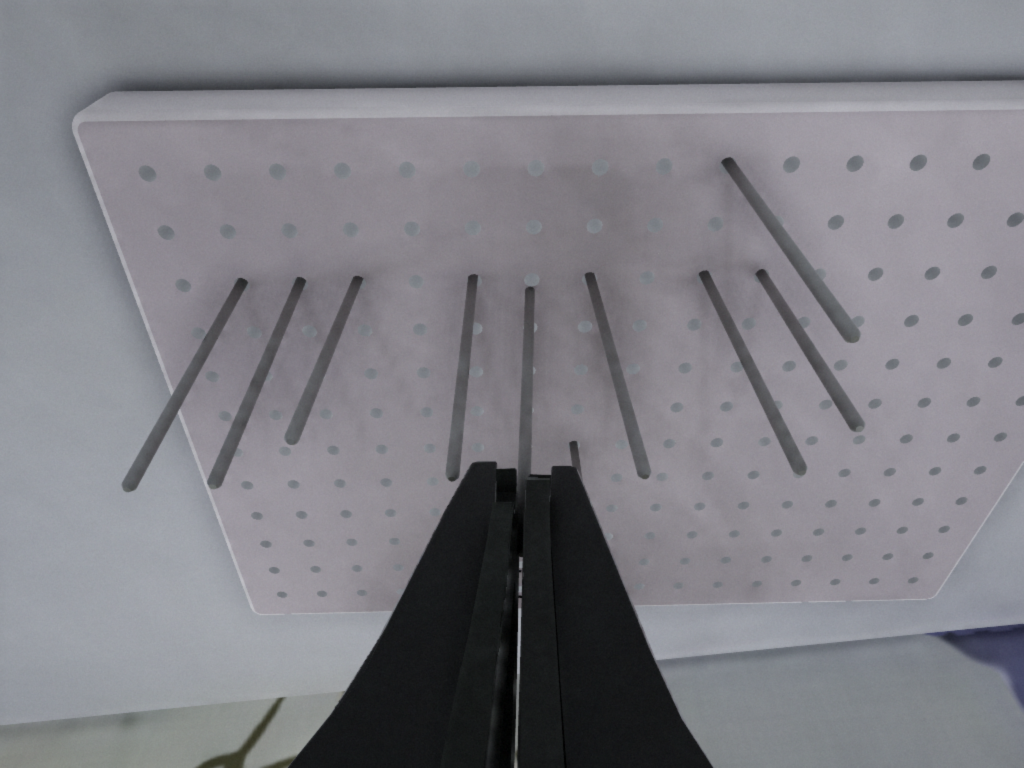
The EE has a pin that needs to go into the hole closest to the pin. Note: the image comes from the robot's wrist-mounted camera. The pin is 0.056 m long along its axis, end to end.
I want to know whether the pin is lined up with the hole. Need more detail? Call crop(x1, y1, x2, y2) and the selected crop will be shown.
crop(460, 220, 630, 390)
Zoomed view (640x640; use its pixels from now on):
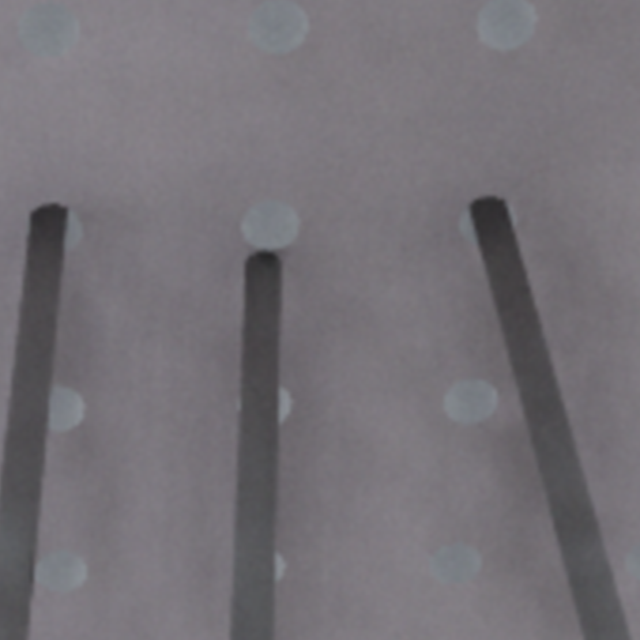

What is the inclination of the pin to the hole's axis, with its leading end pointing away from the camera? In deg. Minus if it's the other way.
-1

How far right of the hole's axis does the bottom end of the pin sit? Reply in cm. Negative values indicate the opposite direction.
-0.05

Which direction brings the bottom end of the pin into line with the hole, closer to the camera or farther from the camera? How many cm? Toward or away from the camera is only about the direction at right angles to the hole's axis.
0.16 cm closer

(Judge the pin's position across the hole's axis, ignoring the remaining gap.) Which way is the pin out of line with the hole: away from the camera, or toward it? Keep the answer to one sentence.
It is out of line away from the camera.

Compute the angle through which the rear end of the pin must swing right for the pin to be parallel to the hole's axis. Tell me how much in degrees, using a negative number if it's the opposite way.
+3

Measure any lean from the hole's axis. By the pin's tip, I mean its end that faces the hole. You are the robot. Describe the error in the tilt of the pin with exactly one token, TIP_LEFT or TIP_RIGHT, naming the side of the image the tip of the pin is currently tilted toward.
TIP_RIGHT

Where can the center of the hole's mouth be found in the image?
(270, 225)

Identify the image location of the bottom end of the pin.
(263, 259)

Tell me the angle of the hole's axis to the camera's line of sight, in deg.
30

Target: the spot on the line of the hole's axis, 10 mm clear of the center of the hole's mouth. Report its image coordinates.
(281, 342)

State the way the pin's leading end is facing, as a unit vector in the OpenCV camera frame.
[0.04, -0.63, 0.77]

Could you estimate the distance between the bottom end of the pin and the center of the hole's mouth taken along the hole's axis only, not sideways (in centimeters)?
0.04

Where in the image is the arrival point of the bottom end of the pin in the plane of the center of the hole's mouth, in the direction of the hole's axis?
(263, 255)

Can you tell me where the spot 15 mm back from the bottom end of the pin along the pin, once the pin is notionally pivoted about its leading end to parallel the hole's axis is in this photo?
(279, 444)
